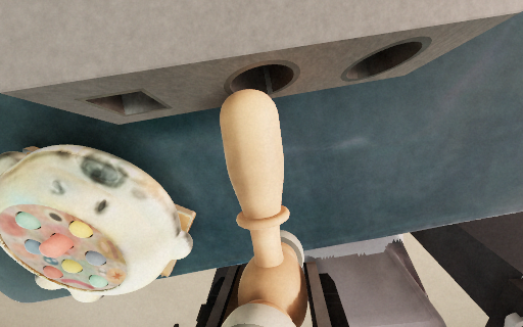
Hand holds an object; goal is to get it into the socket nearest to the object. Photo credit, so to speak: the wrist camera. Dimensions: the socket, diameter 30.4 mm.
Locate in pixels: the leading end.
[245, 92]
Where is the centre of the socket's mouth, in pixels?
[261, 83]
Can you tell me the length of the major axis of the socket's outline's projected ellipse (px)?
65
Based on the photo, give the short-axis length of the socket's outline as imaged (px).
28
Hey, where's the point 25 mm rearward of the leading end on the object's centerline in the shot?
[252, 141]
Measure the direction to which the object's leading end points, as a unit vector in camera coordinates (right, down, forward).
[-0.14, -0.99, -0.04]
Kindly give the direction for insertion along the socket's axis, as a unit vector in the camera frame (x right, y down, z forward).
[-0.19, -0.98, -0.04]
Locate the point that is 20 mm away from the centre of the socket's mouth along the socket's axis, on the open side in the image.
[269, 124]
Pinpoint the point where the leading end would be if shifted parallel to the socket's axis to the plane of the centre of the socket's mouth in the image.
[245, 91]
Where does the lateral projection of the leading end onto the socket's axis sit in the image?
[262, 84]
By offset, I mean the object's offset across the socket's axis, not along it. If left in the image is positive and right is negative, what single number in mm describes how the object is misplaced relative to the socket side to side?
+8.8 mm
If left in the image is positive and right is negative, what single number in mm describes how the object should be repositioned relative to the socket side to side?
-8.8 mm
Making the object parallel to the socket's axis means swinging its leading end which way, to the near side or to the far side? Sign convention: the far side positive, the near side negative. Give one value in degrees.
0
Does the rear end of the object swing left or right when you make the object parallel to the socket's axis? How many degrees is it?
3° right
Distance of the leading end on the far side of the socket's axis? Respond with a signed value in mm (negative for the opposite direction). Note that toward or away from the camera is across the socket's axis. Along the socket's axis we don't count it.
5.2
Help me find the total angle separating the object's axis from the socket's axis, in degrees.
3
